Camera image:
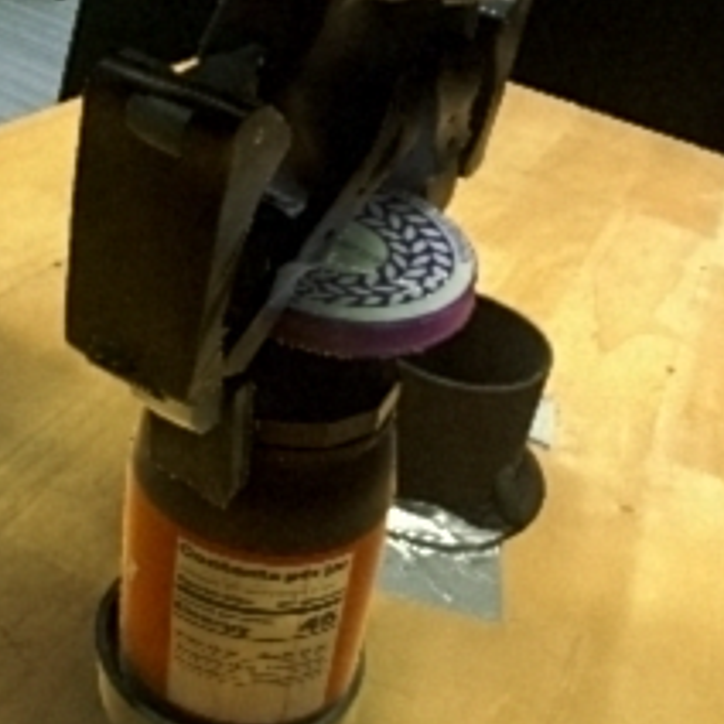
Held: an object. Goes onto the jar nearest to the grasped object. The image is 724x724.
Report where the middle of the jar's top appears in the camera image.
(282, 350)
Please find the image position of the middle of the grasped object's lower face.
(333, 265)
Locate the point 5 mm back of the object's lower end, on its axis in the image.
(336, 247)
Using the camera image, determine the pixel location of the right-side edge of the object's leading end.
(474, 293)
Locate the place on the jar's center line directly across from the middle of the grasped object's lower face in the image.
(300, 248)
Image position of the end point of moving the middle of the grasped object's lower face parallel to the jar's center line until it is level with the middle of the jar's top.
(313, 368)
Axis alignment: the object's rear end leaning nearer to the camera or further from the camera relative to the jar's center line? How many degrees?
nearer, 6°
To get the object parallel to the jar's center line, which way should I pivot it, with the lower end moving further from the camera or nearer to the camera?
nearer
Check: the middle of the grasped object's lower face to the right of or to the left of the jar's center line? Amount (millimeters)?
right, 8.3 mm
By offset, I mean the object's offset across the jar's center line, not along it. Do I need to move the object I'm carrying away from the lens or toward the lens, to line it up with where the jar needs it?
I need to move it away from the lens.
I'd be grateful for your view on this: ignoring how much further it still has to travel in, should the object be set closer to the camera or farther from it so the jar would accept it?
farther
